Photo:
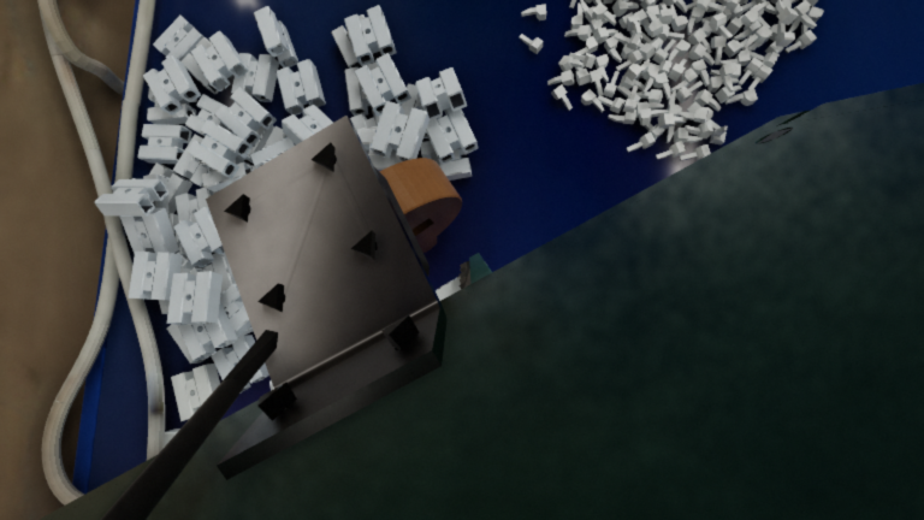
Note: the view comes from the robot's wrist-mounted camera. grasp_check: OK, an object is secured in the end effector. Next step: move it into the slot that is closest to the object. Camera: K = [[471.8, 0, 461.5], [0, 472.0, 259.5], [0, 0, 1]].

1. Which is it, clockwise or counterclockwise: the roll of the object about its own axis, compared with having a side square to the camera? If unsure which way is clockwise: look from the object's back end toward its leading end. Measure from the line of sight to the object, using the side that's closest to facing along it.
counterclockwise
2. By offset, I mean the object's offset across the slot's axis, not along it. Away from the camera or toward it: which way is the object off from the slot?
away
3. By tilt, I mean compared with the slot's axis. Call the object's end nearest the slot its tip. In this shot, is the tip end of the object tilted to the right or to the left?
It's tilted to the right.
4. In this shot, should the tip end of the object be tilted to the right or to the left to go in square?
It should be tilted to the left.
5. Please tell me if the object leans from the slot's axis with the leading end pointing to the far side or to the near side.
far side
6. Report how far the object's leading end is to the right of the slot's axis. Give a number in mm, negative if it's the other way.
2.2
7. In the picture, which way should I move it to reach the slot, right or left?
left
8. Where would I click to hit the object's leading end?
(447, 286)
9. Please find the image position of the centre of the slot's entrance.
(408, 236)
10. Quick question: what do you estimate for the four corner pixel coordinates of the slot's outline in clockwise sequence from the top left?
(380, 251), (429, 218), (434, 223), (388, 254)
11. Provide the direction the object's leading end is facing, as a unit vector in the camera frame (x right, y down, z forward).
[-0.45, -0.84, 0.31]
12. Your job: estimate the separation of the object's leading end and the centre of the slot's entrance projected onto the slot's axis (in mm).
22.6
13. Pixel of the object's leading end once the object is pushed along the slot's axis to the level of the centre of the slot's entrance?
(415, 237)
